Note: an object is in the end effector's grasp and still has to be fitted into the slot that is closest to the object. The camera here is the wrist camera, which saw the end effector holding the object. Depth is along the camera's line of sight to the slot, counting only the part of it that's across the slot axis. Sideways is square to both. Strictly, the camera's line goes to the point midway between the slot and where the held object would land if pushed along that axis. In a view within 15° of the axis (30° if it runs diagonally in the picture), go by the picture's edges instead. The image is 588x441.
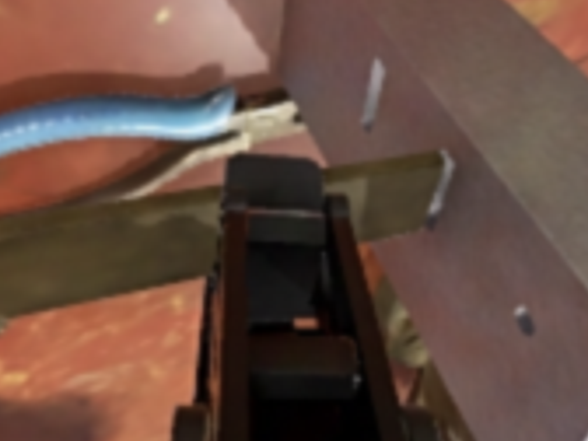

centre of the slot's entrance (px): [436, 191]
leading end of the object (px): [431, 191]
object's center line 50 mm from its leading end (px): [215, 231]
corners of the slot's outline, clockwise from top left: [441, 146], [454, 163], [432, 234], [420, 217]
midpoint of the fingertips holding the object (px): [258, 214]
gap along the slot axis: 3.1 mm
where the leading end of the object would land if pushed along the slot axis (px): [443, 188]
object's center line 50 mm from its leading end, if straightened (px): [216, 248]

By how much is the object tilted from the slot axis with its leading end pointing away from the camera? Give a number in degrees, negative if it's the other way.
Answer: 2

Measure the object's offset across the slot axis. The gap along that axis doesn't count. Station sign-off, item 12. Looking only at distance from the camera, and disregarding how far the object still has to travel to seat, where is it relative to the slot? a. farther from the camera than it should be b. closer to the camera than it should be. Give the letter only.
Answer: b

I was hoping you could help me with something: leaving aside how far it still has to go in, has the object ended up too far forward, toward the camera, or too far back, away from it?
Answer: forward

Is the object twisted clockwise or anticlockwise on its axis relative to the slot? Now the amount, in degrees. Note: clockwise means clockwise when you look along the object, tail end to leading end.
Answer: 0 degrees
